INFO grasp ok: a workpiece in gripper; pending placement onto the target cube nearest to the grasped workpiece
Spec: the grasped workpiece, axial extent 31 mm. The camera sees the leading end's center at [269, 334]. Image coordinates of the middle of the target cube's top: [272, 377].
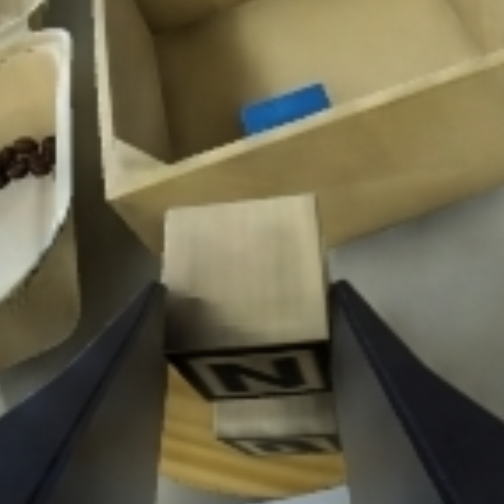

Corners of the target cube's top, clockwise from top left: [214, 324], [331, 314], [337, 433], [212, 439]
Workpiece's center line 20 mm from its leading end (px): [253, 295]
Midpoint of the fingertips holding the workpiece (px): [241, 295]
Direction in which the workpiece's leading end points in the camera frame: [0.09, 0.63, 0.77]
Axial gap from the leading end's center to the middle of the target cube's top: 13.3 mm
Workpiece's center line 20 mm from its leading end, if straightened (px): [243, 301]
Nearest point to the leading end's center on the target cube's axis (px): [257, 362]
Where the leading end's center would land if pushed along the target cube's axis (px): [283, 351]

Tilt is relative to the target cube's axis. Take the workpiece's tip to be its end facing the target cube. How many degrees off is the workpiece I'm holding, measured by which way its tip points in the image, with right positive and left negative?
-5°

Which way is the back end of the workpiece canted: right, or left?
It's canted right.

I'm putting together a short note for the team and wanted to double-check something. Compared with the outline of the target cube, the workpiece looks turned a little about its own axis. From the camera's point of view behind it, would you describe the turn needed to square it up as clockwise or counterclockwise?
Clockwise

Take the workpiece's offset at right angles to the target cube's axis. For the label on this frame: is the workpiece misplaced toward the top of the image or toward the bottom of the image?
Top

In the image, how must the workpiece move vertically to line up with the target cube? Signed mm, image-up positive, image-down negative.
-6.4 mm

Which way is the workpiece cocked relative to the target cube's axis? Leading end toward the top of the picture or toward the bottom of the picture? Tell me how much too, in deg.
4 deg down

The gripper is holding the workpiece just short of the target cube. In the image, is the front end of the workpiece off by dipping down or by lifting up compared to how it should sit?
down
